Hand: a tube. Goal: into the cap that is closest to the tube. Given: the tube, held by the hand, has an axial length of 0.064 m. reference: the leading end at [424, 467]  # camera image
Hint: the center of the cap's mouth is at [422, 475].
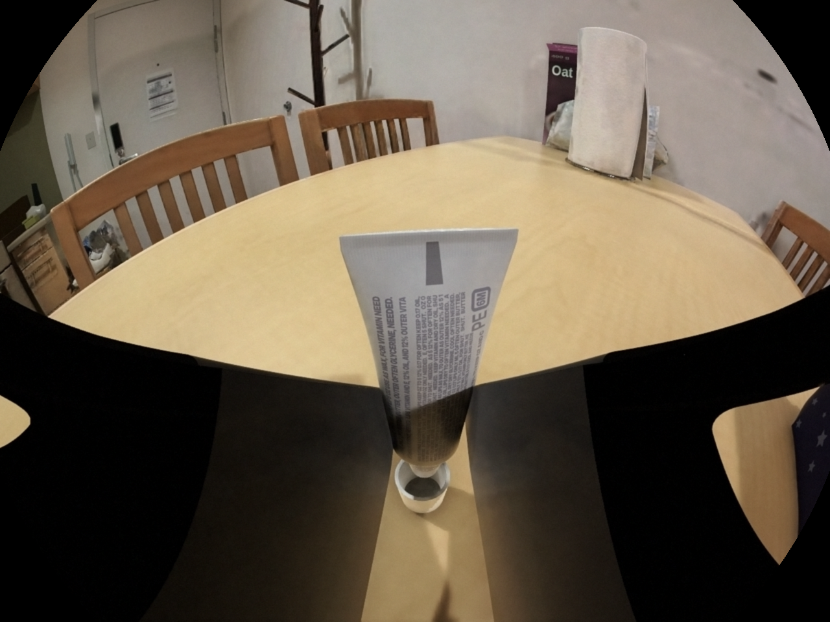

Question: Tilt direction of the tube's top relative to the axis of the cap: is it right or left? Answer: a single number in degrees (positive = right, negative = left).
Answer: +1
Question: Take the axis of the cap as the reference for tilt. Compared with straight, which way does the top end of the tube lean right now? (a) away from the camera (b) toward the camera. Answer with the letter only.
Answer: a
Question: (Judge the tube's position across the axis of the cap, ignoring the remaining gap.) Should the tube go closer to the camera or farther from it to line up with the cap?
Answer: Closer
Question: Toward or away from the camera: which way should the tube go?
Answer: Toward the camera
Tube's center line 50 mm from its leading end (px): [430, 316]
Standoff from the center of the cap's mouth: 1 mm
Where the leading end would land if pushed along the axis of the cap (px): [424, 469]
